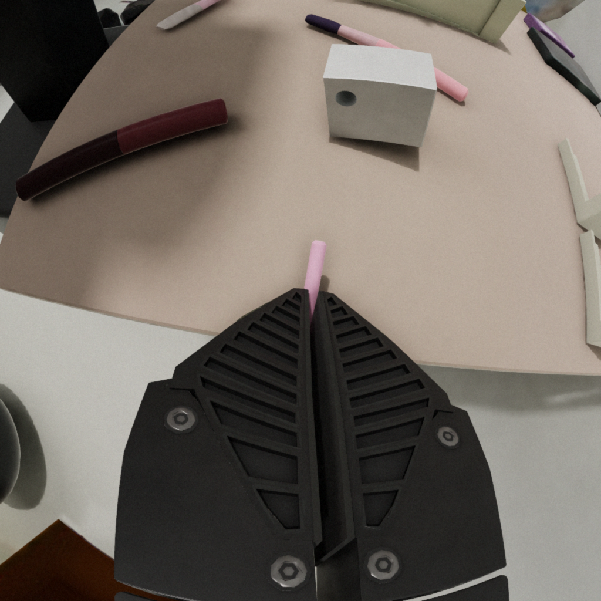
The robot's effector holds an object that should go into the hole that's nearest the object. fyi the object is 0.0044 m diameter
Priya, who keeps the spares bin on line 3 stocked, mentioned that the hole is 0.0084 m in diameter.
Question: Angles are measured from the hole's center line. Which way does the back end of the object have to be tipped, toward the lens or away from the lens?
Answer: Toward the lens
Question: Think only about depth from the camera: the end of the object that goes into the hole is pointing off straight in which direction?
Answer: Toward the camera
